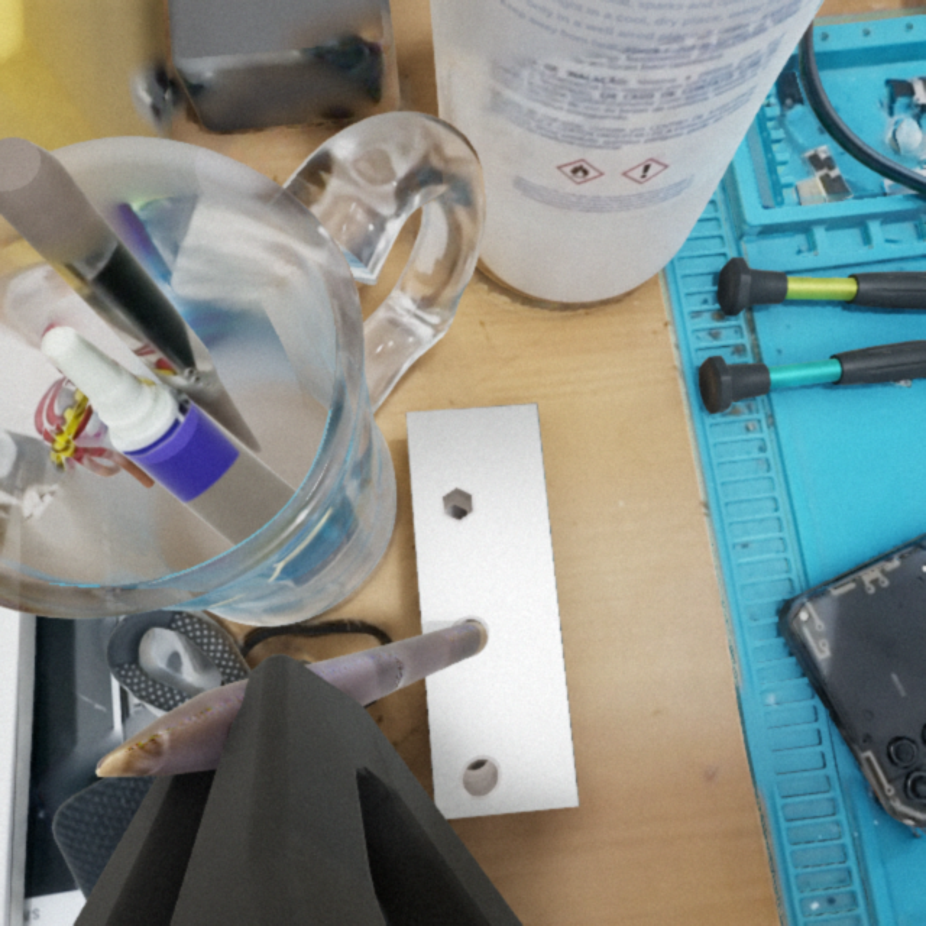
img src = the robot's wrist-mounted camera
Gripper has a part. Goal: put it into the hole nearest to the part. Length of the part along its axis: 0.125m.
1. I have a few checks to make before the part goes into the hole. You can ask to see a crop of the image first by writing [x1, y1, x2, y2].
[410, 570, 560, 720]
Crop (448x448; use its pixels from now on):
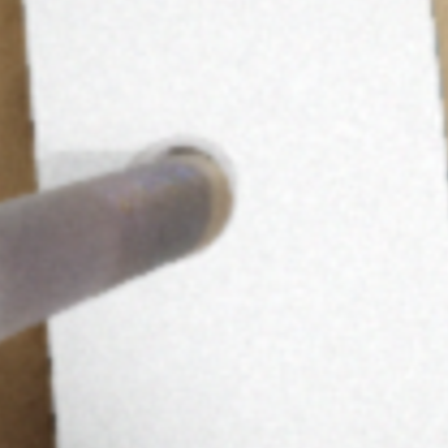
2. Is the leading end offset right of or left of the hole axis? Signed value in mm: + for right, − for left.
0.1
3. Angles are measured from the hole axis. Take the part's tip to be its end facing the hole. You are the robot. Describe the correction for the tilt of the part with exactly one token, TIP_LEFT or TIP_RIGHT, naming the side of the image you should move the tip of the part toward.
TIP_LEFT
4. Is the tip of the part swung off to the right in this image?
Yes.
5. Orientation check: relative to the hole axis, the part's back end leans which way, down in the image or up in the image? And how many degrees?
3 deg down
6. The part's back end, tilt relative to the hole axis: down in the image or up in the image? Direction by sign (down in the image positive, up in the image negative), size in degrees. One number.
3
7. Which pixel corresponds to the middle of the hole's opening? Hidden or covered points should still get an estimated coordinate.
(177, 198)
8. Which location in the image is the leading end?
(188, 203)
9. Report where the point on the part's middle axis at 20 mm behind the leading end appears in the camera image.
(123, 227)
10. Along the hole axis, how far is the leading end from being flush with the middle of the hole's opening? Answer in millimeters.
Can't tell exactly from nearly end-on: probably 12 to 33 mm. A side view would help.
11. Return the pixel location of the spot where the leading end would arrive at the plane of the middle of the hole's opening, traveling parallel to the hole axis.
(178, 196)
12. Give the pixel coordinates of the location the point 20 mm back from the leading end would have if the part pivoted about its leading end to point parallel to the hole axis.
(201, 213)
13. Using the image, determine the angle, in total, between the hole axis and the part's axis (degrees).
15
